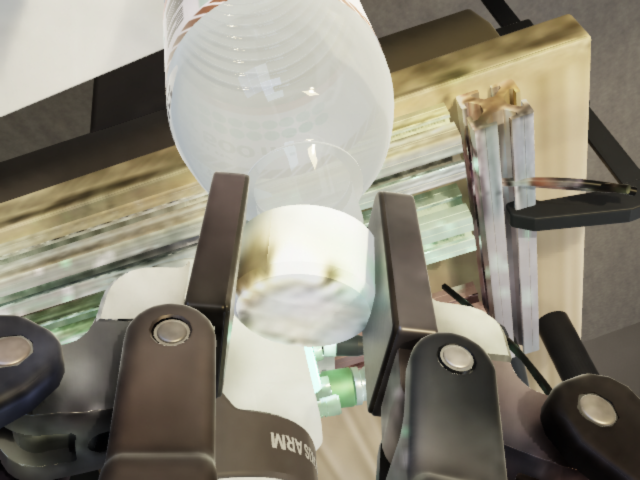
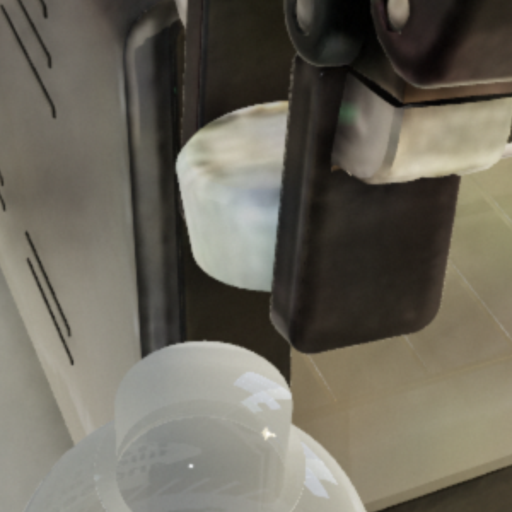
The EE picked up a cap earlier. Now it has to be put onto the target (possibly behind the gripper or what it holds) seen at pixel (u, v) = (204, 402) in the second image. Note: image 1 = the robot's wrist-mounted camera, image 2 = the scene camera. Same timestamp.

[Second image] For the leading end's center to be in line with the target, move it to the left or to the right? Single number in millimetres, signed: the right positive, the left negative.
-10.1
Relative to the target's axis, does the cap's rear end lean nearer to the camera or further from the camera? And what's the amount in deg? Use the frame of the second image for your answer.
8 deg further
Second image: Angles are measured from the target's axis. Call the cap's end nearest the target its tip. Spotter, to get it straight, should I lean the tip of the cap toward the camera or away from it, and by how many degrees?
Away from the camera, 8°
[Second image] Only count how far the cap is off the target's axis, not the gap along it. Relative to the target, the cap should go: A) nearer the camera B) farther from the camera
A
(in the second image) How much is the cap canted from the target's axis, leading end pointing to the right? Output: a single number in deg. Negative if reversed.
+11
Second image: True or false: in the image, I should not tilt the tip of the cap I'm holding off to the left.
False
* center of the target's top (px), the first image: (312, 230)
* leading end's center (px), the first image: (307, 251)
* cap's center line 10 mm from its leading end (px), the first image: (304, 294)
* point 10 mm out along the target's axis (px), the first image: (320, 262)
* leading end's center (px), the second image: (292, 234)
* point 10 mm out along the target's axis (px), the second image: (207, 351)
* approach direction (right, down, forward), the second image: [-0.15, 0.74, 0.65]
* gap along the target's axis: 20.5 mm
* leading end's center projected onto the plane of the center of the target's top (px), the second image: (281, 341)
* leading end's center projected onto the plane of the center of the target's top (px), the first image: (291, 181)
